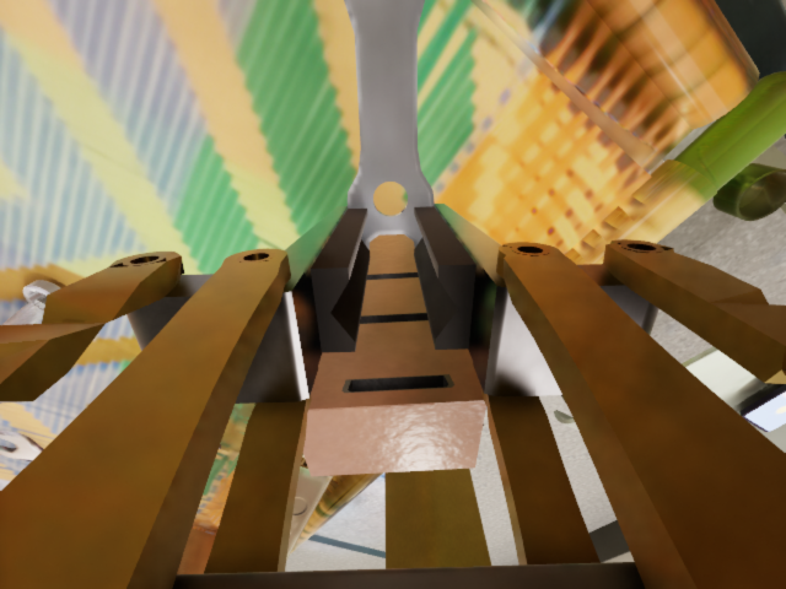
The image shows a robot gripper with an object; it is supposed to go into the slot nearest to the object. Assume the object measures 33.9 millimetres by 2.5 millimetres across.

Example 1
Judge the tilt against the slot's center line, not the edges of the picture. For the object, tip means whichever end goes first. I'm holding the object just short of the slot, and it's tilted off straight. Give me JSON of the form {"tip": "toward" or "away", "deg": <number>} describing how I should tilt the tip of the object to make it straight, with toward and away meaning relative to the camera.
{"tip": "away", "deg": 3}
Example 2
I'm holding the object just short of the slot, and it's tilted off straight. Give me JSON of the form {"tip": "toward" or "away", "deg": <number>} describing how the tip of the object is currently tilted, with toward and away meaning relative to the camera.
{"tip": "toward", "deg": 3}
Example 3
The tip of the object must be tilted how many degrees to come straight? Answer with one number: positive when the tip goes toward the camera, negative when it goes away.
-3°
